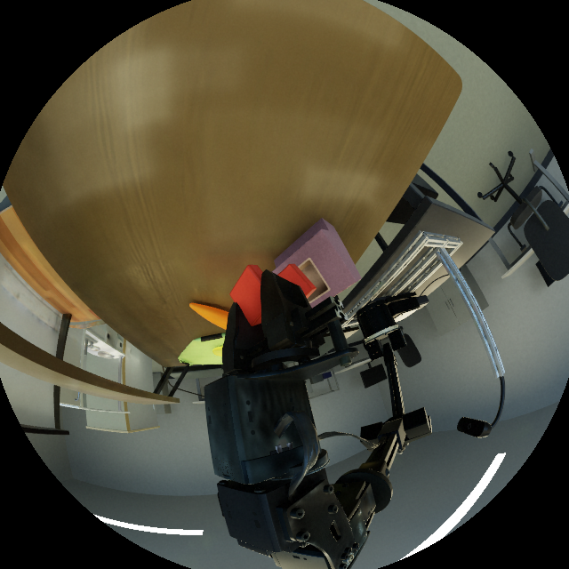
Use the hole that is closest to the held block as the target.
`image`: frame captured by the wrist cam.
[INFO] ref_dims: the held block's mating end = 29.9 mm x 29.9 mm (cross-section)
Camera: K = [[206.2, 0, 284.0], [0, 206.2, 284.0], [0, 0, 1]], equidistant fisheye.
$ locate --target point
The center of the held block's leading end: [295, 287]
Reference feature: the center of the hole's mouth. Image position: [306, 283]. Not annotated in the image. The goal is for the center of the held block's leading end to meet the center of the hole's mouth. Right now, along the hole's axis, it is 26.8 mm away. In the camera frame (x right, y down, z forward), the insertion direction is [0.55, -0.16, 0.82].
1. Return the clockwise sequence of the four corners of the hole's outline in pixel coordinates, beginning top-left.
[285, 278], [309, 259], [328, 289], [302, 306]
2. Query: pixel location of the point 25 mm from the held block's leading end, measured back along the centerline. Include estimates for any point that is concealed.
[278, 290]
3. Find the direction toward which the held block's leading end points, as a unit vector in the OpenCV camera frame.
[0.57, -0.10, 0.81]
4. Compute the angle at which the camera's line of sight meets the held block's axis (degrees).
33
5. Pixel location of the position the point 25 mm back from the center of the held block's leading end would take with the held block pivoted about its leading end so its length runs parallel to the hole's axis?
[279, 292]
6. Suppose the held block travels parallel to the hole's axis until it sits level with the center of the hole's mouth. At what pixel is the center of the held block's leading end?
[309, 282]
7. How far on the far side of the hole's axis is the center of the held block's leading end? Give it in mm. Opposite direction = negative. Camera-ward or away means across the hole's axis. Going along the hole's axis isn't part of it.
-3.7
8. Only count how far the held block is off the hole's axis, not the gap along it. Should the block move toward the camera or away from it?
away
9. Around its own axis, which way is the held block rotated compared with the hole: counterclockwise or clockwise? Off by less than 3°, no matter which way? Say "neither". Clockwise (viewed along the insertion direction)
Counterclockwise
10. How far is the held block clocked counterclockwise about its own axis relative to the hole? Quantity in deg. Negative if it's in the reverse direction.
12
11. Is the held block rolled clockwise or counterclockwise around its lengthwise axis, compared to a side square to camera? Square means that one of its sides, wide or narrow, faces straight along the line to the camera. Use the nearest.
Counterclockwise
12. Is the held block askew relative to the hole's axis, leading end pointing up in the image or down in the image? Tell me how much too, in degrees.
3° down
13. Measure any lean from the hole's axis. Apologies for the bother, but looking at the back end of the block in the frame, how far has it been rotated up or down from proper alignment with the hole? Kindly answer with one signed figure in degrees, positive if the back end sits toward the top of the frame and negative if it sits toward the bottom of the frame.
+3°
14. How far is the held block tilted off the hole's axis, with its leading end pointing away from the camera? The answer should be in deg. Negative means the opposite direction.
0
